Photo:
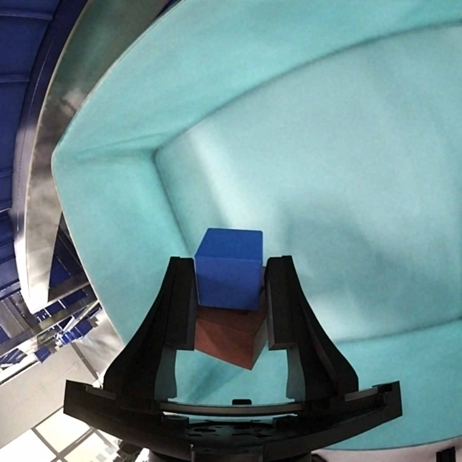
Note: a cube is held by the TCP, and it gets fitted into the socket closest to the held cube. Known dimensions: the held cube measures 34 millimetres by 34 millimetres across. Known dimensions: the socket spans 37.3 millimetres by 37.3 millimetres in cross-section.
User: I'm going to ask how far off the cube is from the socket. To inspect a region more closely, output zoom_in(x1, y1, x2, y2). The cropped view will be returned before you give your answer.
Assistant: zoom_in(150, 210, 320, 380)
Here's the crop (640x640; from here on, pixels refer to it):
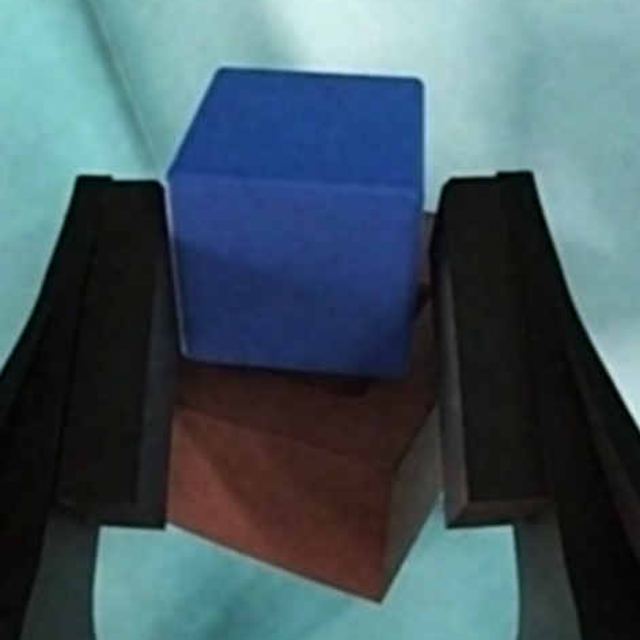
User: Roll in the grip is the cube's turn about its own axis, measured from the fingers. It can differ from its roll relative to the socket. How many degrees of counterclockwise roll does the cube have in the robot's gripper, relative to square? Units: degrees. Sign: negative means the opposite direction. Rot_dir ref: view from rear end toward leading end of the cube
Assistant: -6
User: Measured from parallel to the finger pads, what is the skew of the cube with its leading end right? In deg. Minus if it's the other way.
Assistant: -1
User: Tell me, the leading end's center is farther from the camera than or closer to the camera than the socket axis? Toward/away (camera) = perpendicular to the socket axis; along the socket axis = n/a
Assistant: Closer
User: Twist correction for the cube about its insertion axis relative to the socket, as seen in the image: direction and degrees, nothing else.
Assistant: clockwise 19°
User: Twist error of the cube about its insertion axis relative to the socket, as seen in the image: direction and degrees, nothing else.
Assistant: counterclockwise 19°
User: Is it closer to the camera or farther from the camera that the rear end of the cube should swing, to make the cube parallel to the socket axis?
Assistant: Farther
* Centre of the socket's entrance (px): (305, 312)
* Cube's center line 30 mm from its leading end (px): (306, 142)
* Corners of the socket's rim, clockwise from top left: (159, 337), (263, 244), (438, 286), (359, 400)
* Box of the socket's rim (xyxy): [159, 244, 438, 400]
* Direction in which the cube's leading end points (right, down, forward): [0.00, 0.90, 0.44]
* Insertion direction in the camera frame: [0.00, 0.95, 0.32]
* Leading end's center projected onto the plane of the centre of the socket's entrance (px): (306, 346)
